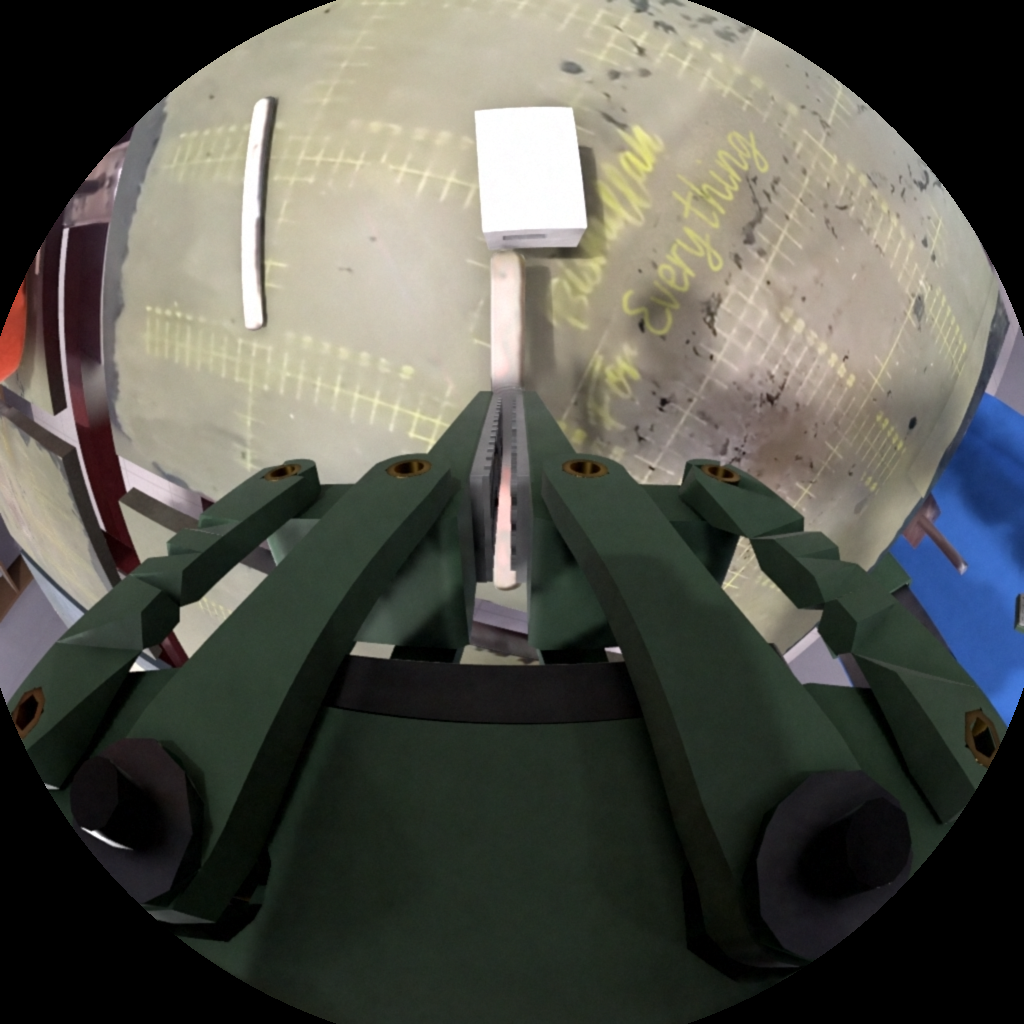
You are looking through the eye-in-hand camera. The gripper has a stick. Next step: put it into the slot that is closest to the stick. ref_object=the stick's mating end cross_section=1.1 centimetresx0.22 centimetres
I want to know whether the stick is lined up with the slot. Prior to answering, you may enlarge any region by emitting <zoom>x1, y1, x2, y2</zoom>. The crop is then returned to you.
<zoom>440, 180, 610, 350</zoom>
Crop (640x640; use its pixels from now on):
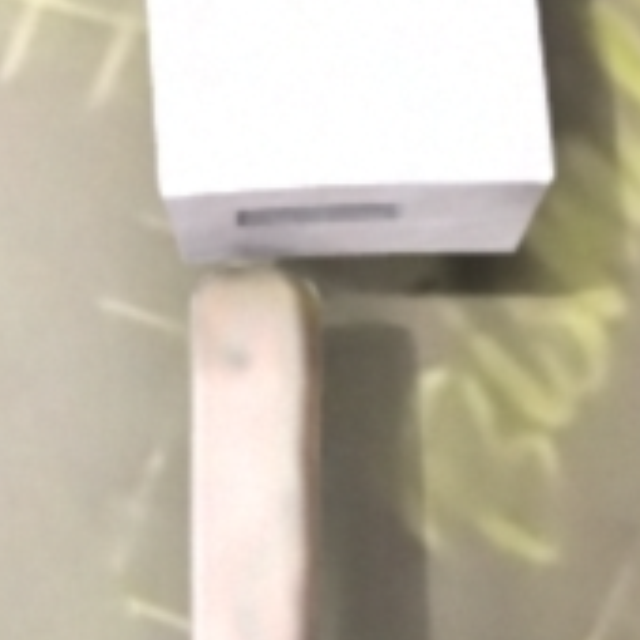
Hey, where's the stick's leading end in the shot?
[256, 266]
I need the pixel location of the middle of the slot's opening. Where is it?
[320, 214]
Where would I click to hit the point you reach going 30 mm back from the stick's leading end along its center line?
[255, 593]
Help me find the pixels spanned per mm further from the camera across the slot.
3.6
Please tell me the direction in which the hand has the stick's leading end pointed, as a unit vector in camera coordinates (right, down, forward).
[0.00, -0.92, -0.40]
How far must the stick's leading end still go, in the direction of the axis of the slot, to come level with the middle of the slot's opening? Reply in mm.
2 mm
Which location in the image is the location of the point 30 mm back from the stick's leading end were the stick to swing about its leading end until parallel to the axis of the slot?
[278, 593]
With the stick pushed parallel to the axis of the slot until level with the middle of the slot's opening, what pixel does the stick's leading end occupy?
[255, 244]
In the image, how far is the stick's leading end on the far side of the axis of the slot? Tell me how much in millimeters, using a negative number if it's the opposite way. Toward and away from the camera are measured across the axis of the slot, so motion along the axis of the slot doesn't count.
+8
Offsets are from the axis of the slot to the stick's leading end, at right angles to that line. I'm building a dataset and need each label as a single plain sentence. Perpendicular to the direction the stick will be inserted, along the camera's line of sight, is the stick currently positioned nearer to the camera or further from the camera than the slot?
It is positioned further from the camera.
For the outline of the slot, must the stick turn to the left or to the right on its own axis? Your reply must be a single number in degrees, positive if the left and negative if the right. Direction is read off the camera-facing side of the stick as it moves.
+9.8
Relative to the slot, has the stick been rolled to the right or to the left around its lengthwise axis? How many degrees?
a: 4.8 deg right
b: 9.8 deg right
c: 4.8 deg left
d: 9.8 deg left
b
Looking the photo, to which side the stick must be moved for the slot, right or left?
Right
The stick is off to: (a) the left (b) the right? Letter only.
a
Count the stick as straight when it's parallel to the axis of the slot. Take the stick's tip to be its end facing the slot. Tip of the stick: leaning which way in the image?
Right
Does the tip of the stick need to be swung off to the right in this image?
No.
